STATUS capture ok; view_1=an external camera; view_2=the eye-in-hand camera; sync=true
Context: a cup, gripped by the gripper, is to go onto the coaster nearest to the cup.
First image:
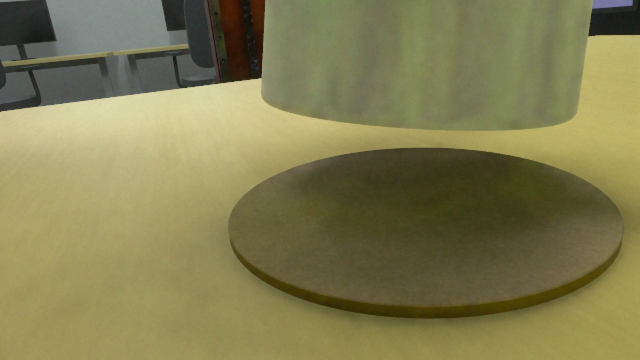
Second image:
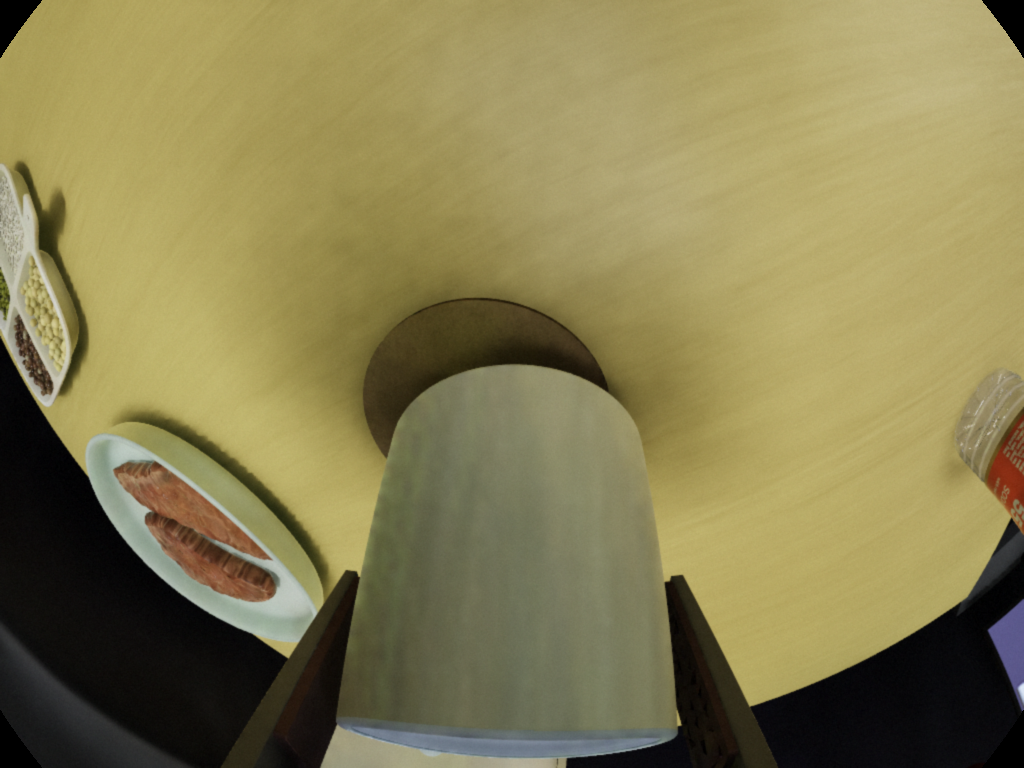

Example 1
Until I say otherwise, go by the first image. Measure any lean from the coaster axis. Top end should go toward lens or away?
toward

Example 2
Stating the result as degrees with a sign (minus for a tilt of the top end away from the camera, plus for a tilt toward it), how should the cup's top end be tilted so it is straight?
+3°

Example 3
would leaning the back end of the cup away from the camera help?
no

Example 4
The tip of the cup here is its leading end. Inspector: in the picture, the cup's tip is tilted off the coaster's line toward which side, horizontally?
Left

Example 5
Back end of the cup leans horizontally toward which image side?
Right

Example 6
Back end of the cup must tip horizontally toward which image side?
Left

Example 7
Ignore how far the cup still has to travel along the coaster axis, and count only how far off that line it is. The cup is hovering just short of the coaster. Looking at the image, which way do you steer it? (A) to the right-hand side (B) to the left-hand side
B

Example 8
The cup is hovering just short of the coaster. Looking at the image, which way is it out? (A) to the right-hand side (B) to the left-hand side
A

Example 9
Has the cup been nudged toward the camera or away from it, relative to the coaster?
Away from it
